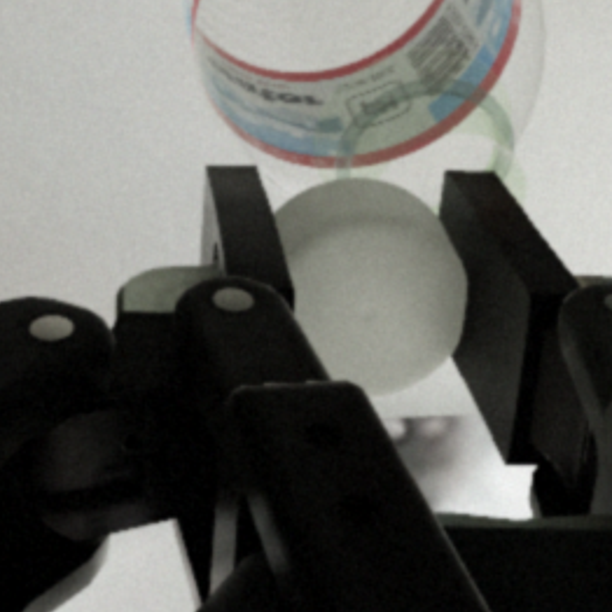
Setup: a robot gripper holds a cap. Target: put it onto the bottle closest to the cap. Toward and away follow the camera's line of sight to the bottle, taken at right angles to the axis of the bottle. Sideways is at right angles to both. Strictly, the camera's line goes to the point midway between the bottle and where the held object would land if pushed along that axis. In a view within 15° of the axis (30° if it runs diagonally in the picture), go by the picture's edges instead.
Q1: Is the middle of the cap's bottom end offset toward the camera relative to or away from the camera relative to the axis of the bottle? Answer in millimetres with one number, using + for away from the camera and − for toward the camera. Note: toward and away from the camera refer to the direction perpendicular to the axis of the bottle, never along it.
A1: -9.3
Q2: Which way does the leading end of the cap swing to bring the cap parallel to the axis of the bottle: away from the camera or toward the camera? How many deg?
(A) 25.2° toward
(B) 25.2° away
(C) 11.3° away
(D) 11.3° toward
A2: D
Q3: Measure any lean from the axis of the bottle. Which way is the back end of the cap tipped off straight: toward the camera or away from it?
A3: The back end is tipped toward the camera.
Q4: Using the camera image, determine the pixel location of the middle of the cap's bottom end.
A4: (349, 271)
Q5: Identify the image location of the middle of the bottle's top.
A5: (426, 160)
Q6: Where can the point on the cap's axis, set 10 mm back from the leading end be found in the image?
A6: (364, 308)
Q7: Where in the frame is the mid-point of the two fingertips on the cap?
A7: (342, 230)
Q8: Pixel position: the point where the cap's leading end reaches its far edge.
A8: (386, 352)
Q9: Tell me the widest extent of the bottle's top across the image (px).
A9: 183 px
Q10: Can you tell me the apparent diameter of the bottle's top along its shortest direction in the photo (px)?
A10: 143 px
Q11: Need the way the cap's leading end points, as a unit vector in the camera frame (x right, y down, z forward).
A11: [-0.03, -0.33, 0.94]
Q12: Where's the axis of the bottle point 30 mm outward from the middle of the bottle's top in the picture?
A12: (488, 283)
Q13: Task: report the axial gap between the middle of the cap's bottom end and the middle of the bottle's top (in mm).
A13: 28.2 mm
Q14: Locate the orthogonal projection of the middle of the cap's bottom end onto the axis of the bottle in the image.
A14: (483, 274)
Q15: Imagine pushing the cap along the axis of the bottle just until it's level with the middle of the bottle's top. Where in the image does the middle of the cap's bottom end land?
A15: (308, 156)
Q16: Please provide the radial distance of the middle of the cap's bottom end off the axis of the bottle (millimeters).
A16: 18.8 mm
